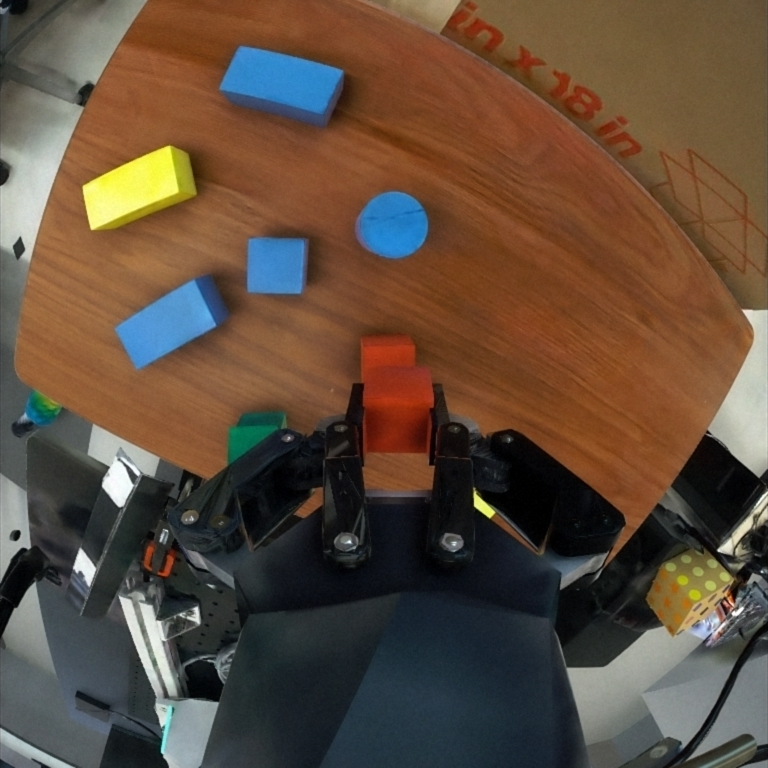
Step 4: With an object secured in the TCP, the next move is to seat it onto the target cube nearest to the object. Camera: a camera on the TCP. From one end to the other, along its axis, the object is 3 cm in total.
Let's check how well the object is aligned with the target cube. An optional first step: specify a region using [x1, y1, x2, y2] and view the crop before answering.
[310, 300, 470, 460]
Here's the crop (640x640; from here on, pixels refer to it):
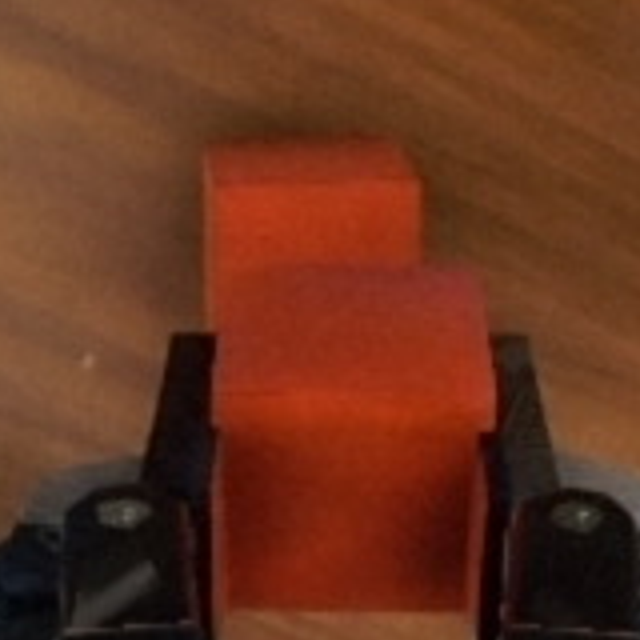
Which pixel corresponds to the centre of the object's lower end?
[349, 367]
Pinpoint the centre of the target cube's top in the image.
[318, 286]
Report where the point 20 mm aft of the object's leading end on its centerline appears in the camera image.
[350, 459]
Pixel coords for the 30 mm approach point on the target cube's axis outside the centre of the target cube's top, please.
[349, 368]
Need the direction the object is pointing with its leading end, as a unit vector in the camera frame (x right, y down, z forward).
[0.02, -0.49, 0.87]
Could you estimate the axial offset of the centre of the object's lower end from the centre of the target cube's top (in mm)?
28.1
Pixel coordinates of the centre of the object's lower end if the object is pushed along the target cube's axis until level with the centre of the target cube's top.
[320, 290]
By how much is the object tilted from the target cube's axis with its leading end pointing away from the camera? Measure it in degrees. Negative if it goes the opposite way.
-6
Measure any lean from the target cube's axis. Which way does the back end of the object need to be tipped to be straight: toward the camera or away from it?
The back end needs to be tipped toward the camera.
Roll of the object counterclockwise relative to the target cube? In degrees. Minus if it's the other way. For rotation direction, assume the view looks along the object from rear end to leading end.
0
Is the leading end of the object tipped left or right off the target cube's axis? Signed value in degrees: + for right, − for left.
10
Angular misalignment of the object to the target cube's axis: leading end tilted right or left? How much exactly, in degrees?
10° right
